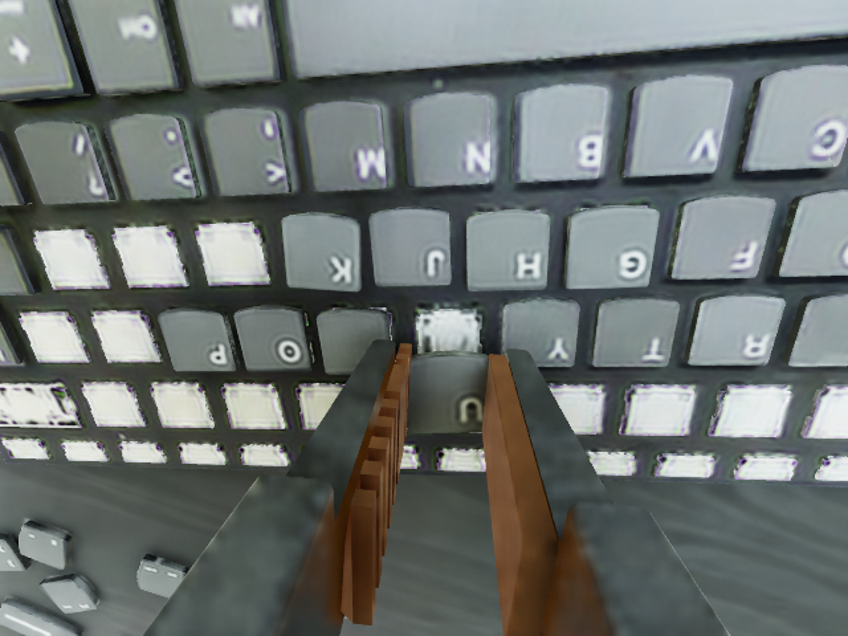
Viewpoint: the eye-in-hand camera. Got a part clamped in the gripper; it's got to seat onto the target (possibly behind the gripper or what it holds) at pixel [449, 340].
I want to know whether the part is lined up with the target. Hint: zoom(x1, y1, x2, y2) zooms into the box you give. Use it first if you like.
zoom(360, 260, 550, 450)
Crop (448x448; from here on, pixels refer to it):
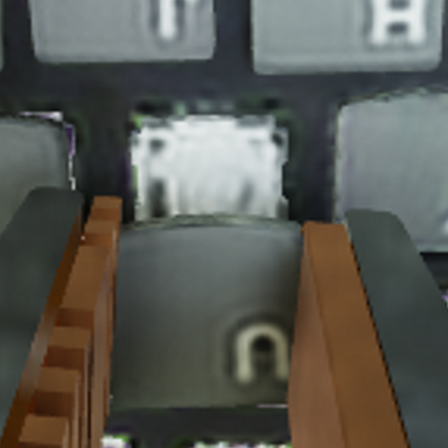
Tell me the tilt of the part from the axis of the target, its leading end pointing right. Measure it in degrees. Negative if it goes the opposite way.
-1
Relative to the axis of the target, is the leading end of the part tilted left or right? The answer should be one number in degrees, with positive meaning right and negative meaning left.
-1
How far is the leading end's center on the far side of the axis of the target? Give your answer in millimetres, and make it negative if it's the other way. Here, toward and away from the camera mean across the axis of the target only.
2.9
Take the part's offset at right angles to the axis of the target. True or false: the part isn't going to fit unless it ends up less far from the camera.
True
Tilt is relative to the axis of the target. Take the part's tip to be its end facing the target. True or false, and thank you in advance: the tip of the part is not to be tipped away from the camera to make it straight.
True
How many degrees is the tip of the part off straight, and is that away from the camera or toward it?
6°, away from the camera
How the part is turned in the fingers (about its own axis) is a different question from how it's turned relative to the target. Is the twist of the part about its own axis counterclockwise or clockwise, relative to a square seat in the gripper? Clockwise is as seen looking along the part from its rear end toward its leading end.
counterclockwise
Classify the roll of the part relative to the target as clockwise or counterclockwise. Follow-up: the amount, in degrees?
1° counterclockwise
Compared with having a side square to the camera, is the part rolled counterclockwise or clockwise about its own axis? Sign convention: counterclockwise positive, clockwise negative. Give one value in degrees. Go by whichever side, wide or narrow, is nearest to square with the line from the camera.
4
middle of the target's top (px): (210, 189)
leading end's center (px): (205, 306)
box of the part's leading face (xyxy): [98, 209, 308, 395]
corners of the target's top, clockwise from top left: (129, 122), (287, 119), (287, 254), (138, 254)
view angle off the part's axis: 27°
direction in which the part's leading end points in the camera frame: [0.07, -0.28, 0.96]
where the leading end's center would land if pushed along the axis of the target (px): (212, 218)
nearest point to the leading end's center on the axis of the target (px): (203, 273)
